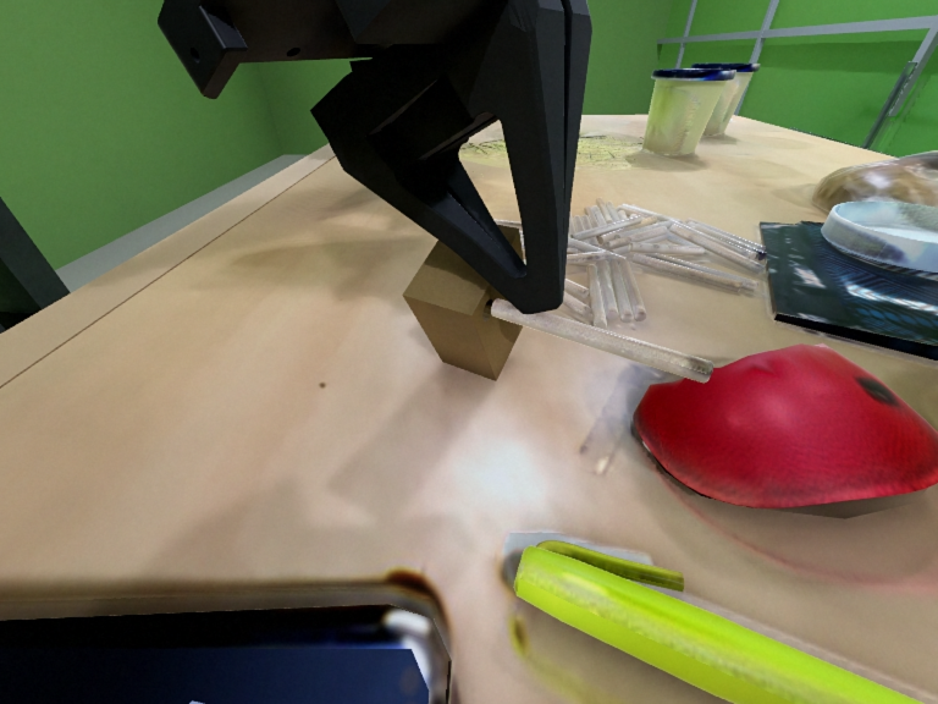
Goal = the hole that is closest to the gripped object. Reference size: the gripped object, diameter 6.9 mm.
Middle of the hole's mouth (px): [488, 310]
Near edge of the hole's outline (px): [483, 309]
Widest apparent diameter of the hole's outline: 23 px
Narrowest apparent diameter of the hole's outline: 9 px
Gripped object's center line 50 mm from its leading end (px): [633, 349]
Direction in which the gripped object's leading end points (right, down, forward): [-0.87, -0.32, 0.38]
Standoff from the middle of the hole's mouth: 2.8 mm
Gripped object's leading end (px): [494, 306]
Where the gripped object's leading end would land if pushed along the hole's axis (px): [487, 305]
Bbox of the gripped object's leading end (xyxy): [490, 298, 498, 315]
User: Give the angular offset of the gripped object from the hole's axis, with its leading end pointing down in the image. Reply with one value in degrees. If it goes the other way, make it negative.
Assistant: -1
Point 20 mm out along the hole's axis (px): [537, 324]
